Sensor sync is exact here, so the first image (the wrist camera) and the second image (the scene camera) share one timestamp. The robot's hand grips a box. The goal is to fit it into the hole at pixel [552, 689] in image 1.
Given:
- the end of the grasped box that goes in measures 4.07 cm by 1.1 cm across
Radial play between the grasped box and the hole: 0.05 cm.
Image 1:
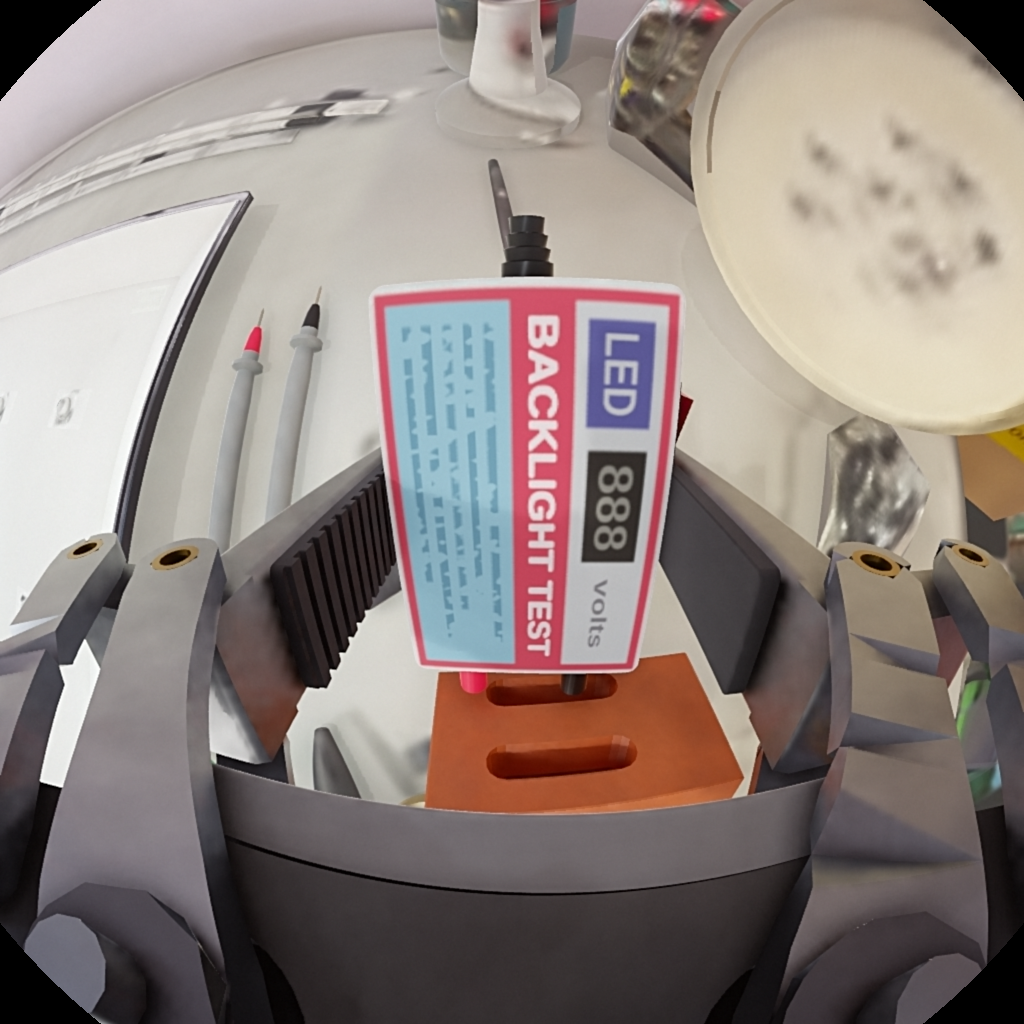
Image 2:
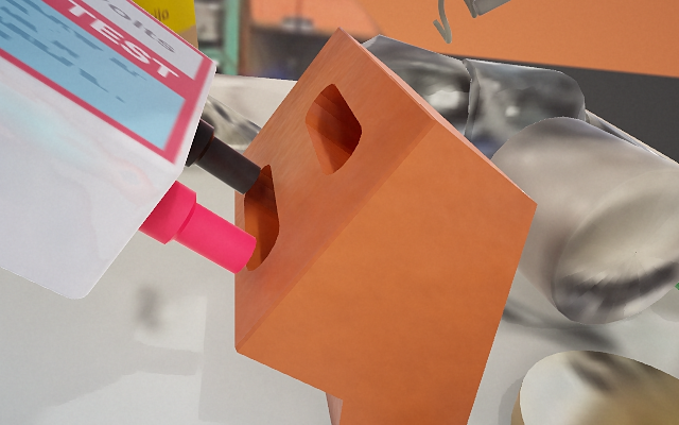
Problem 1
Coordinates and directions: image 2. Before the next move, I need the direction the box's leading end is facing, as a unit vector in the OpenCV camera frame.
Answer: [0.76, 0.51, 0.41]
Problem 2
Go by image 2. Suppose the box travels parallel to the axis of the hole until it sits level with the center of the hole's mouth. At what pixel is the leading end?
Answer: (266, 224)
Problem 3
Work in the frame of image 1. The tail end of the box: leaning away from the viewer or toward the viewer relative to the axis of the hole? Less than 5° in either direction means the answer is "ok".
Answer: ok
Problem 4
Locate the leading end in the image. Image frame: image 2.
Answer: (247, 213)
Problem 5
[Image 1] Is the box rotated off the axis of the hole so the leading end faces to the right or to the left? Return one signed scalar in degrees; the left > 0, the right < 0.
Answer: 1
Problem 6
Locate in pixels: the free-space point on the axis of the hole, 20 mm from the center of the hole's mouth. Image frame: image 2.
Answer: (184, 166)
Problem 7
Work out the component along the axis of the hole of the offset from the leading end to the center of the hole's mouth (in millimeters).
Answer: 4.9
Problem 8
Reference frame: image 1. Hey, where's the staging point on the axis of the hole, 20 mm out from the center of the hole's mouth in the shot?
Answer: (553, 642)
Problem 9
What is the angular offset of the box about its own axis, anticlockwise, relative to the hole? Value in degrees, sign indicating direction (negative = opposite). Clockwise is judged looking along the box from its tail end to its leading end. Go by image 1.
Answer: -5
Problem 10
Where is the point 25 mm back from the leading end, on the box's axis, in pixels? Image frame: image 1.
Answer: (523, 623)
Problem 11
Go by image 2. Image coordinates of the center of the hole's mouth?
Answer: (259, 211)
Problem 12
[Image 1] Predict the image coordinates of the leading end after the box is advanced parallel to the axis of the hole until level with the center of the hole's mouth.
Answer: (523, 695)
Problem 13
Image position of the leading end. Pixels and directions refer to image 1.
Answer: (523, 685)
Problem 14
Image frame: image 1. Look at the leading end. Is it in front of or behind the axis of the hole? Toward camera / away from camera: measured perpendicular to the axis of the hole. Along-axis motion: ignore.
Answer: in front
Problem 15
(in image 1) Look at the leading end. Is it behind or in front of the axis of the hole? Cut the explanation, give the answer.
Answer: in front
